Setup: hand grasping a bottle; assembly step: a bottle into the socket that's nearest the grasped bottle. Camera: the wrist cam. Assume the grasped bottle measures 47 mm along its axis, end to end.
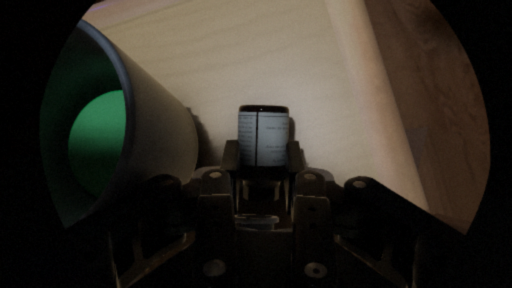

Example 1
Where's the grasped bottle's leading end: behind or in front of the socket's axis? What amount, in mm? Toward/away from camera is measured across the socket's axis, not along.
Hard to tell from this view: somewhere between 6.0 mm in front and 20.0 mm behind. A closer look or another angle would help.

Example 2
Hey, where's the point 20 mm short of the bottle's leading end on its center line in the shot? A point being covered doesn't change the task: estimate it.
[262, 159]

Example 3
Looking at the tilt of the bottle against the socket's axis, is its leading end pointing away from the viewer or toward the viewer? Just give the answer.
Away

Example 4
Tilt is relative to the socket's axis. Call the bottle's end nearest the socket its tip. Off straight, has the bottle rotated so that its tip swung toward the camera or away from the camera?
Away from the camera

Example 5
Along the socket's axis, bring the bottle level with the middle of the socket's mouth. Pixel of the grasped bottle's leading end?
[260, 216]

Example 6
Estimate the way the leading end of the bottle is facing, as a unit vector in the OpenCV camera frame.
[-0.03, 1.00, 0.07]

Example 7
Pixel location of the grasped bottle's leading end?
[260, 198]

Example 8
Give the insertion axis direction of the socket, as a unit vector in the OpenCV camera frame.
[-0.02, 0.99, -0.11]

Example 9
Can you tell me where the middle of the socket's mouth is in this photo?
[254, 216]
